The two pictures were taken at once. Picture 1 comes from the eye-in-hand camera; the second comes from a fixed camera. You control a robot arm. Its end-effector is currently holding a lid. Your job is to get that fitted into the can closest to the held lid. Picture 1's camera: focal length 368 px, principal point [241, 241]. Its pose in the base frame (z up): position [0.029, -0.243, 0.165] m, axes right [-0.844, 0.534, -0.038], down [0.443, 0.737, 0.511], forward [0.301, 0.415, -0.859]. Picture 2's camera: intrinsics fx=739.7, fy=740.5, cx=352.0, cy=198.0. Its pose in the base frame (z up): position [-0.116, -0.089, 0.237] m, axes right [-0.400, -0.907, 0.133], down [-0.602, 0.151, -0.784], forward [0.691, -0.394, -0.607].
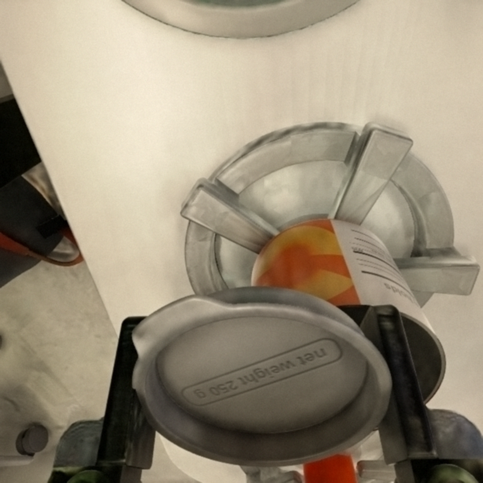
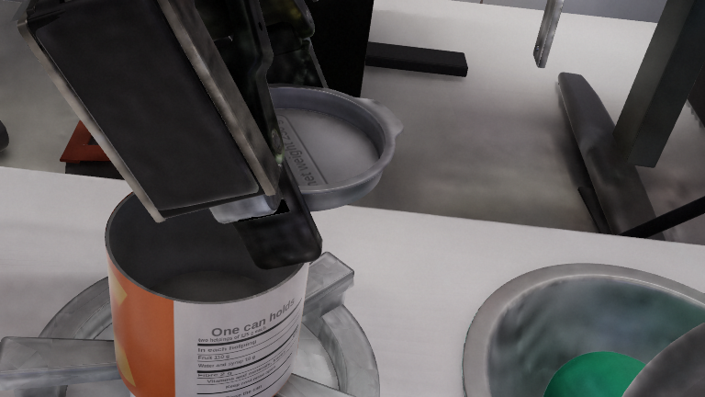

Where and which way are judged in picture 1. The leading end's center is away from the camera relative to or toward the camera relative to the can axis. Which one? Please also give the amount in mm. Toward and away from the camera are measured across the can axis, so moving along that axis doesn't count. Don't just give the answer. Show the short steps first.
Picture 1: leading end at [259, 370], can at [344, 377]
Picture 2: leading end at [294, 156], can at [211, 231]
Let g be the gap along the axis, d the offset away from picture 1's camera, and s the offset to the right in picture 1
s ≈ -25.1 mm
In picture 1 it looks -5.4 mm out along the axis: 0.79 g + 0.61 d + 0.07 s = -5.4
In picture 2 it looks 26.8 mm across the axis (right is positive): -0.99 d - 0.1 s = 26.8
Solving: g = 14.3 mm, d = -24.5 mm
=> Toward, 24.5 mm
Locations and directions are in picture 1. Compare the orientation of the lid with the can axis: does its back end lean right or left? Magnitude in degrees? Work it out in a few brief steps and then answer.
Leading end at [259, 370]
10 mm back along its center line: [259, 402]
If it were straight, that would be at [260, 402]
The difference has a component of 0.4 px left
At about 3.88 px/mm, that's 0.4 / 3.88 = 0.1 mm
Its back end leans asin(0.1 / 10) = 1° that way, so its leading end points right
=> Left, 1°
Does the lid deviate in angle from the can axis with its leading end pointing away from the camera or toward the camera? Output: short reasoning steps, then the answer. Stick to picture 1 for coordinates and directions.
If it were straight, the lid would be seen about 50° from end-on
It's seen about 52° from end-on
Its back end leans 52 - 50 = 2° away from the camera, so its leading end points toward the camera
=> Toward
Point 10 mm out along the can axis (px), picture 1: [351, 404]
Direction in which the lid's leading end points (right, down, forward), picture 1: [0.04, -0.54, 0.84]
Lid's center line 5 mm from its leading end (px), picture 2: [295, 143]
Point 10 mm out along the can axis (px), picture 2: [211, 206]
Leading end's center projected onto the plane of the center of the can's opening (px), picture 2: [290, 190]
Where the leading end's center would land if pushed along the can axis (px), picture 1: [259, 333]
